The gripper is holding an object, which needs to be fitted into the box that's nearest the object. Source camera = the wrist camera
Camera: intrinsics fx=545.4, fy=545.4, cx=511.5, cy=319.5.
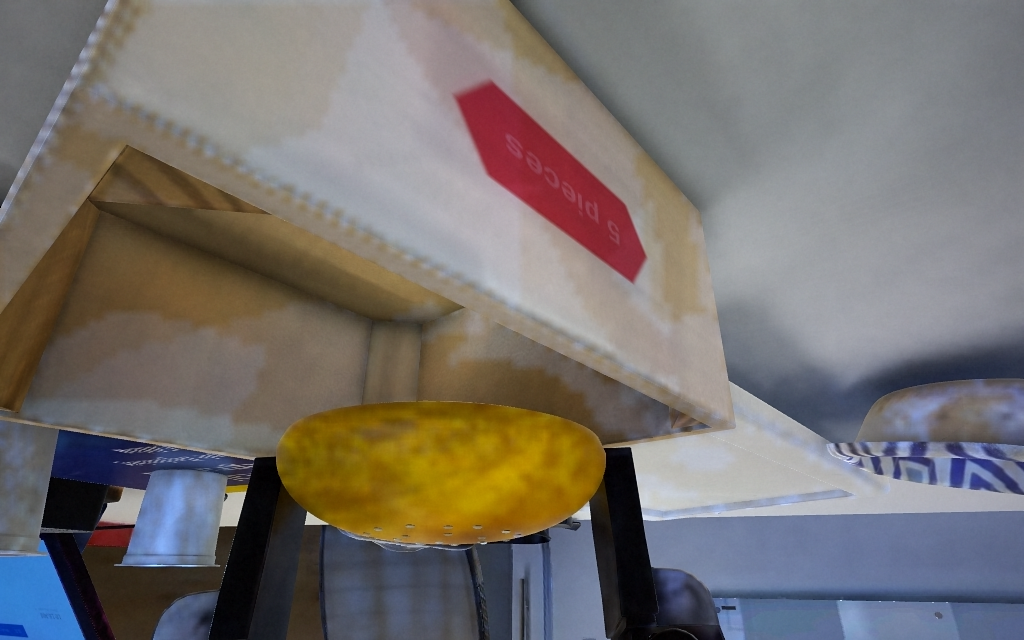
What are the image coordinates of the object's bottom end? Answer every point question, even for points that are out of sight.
[447, 443]
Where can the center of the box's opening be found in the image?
[339, 415]
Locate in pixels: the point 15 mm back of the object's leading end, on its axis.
[443, 510]
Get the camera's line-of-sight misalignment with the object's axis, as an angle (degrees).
77
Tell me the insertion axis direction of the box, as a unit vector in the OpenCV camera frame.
[0.02, -0.90, 0.43]
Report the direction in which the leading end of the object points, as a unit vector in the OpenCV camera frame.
[0.00, -0.90, 0.44]
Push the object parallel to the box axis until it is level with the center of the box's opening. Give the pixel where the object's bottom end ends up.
[448, 425]
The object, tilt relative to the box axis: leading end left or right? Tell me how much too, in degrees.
1° left
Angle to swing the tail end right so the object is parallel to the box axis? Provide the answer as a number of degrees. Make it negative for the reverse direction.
-1
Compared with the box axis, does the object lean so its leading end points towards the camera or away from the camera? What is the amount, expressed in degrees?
1° away
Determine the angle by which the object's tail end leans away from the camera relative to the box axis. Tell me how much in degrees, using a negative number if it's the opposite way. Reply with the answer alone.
-1
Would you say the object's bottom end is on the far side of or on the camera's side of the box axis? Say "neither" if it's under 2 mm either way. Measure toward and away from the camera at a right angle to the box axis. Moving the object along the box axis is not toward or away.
far side
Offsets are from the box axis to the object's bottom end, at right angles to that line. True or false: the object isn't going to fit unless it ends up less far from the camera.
True
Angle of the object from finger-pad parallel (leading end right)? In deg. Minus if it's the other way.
3
